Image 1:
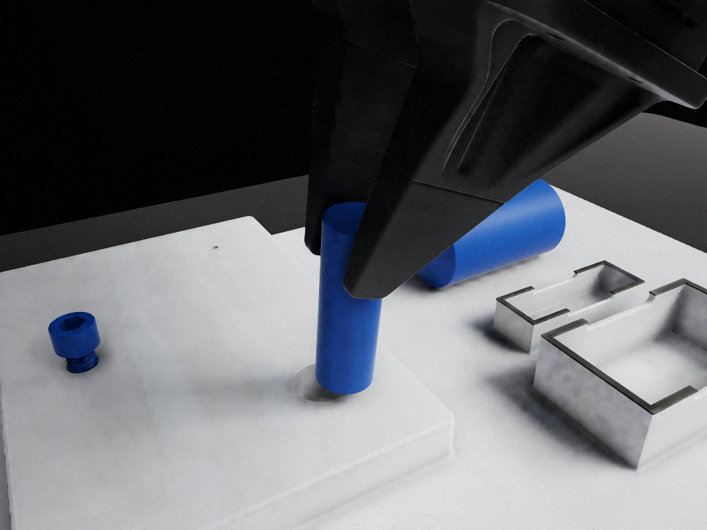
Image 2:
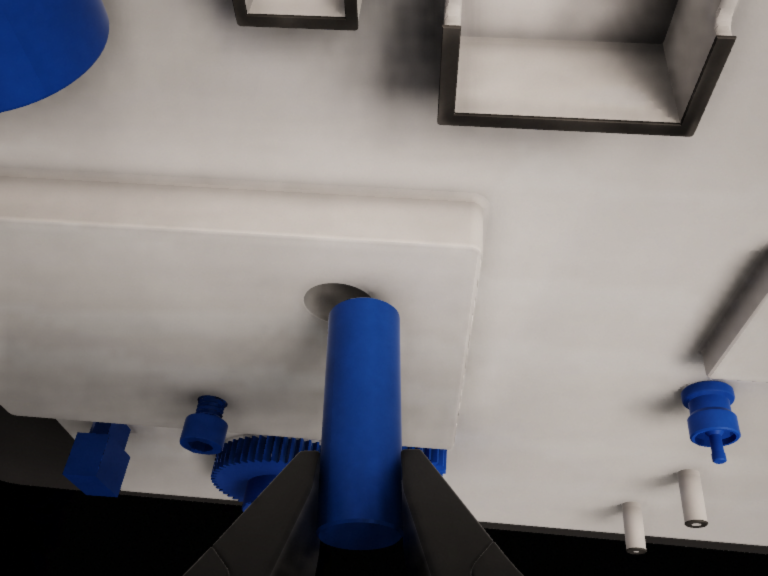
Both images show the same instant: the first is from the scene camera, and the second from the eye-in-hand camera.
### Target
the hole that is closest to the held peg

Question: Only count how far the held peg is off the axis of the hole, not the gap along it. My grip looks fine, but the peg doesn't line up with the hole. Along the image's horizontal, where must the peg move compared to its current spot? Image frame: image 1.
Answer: To the left of it.

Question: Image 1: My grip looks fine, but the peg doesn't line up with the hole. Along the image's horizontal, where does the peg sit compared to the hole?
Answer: To the right of it.

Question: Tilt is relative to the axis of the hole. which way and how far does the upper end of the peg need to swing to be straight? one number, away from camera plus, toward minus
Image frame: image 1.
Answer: +4°

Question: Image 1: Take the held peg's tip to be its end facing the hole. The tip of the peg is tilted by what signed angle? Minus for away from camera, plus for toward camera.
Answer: -4°

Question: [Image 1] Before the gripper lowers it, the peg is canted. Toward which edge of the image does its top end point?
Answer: Right

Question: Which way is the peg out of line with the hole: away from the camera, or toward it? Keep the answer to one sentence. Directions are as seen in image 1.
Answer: It is out of line toward the camera.

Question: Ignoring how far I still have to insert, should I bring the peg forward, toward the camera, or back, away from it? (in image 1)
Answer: I should bring it back.

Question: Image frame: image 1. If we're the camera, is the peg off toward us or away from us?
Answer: toward us
